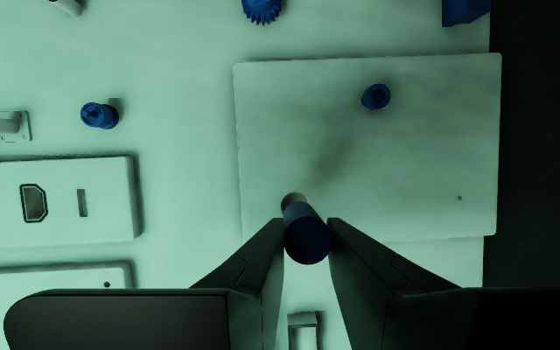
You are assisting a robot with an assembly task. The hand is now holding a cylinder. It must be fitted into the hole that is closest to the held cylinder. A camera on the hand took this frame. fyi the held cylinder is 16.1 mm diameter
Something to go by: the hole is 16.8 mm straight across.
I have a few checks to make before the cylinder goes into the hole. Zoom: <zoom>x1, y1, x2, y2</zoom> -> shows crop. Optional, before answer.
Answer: <zoom>230, 160, 350, 280</zoom>
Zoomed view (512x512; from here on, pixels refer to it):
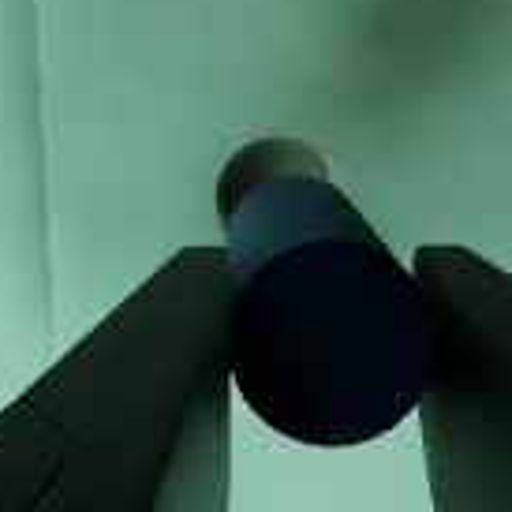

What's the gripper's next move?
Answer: Tilt the cylinder's rear end 2° to the right and 5° toward the bottom of the picture, pivoting on its leading end. Then guide it straight in.

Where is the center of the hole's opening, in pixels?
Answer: [279, 198]

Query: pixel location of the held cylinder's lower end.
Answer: [295, 244]

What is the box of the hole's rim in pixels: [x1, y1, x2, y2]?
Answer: [217, 136, 341, 259]

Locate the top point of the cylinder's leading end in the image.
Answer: [295, 174]

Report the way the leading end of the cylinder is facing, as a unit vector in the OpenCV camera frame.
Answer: [0.01, -0.02, 1.00]

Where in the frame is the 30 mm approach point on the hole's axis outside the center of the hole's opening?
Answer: [301, 254]

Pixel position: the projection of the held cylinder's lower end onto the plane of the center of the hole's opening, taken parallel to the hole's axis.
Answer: [277, 199]
